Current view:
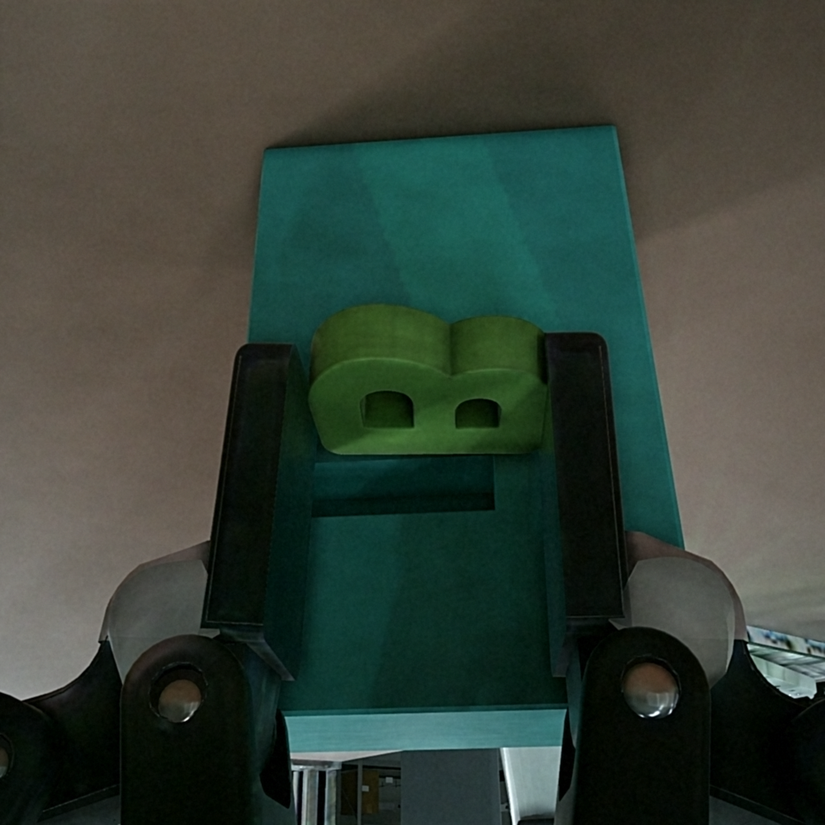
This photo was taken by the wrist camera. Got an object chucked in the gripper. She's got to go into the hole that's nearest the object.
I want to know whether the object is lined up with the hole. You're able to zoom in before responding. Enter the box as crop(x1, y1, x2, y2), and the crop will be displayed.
crop(190, 230, 670, 710)
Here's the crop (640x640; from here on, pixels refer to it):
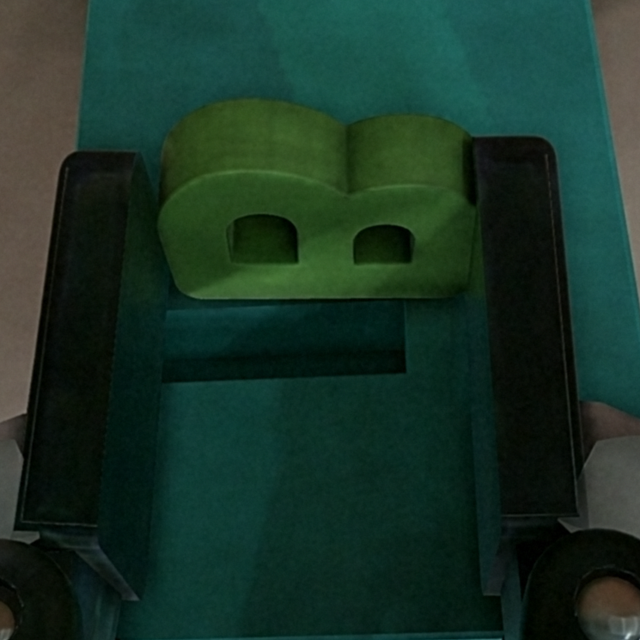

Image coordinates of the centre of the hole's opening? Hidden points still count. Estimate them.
(266, 341)

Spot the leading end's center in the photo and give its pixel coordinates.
(323, 265)

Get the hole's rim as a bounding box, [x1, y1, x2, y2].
[125, 299, 409, 384]

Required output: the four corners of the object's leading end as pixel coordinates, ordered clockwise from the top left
(187, 233), (460, 232), (464, 298), (183, 300)

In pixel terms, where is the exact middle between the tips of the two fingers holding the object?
(322, 199)

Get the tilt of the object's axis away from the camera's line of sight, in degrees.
28 degrees

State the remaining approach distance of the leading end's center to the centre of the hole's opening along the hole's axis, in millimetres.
10.4 mm

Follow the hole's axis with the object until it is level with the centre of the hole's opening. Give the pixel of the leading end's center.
(328, 305)

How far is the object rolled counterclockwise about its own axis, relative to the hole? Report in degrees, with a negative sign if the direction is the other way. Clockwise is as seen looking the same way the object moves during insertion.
-1

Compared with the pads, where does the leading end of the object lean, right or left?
Left

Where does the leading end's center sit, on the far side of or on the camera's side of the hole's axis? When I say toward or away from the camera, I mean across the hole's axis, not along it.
Far side

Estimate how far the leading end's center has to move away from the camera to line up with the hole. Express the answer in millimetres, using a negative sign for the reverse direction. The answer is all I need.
-2.9

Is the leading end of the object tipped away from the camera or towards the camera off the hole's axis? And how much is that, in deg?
Towards, 1 degree

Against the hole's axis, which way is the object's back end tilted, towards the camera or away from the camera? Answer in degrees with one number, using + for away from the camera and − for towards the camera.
1

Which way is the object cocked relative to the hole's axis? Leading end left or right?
Left

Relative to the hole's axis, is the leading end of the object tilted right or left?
Left

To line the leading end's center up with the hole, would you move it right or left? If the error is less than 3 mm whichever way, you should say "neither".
Left
